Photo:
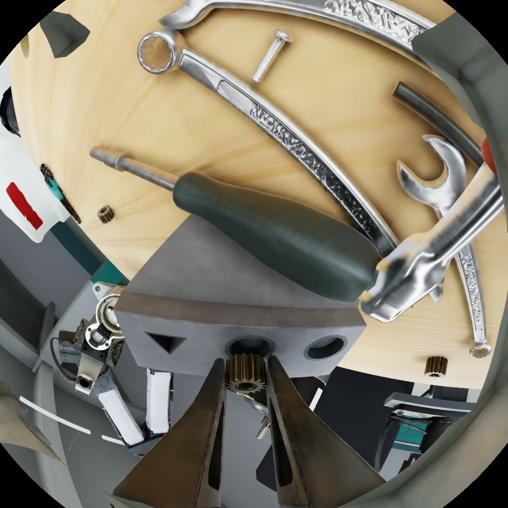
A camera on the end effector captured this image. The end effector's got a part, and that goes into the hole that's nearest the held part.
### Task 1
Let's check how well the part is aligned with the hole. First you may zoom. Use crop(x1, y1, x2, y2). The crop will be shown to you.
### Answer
crop(190, 310, 290, 410)
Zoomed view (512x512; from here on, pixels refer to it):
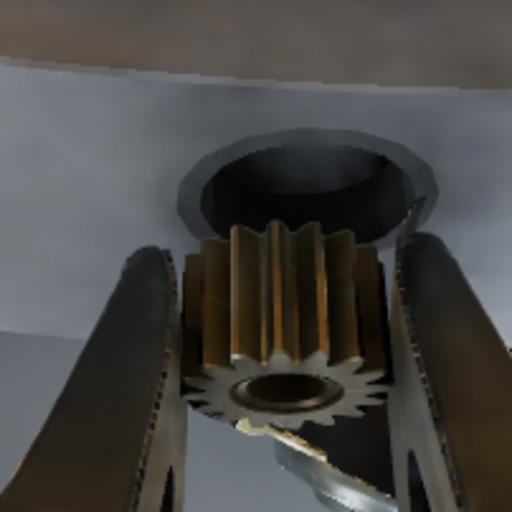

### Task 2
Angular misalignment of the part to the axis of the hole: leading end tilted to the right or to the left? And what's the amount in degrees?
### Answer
right, 1°

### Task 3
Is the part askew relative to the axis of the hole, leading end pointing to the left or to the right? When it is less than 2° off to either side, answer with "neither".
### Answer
neither

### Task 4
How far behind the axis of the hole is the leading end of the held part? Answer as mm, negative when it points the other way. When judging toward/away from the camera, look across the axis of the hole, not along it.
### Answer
1.9

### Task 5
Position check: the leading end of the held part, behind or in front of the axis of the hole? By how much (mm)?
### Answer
behind, 1.9 mm

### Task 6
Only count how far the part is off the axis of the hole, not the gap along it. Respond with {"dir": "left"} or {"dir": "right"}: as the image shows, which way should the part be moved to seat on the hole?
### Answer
{"dir": "right"}

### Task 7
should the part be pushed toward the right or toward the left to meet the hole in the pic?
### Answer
toward the right
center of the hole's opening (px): [307, 204]
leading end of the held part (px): [282, 268]
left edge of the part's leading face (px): [182, 270]
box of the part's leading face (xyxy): [183, 218, 382, 311]
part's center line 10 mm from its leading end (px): [285, 364]
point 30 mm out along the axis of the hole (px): [327, 502]
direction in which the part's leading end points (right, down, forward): [-0.05, -0.54, 0.84]
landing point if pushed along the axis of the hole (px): [280, 215]
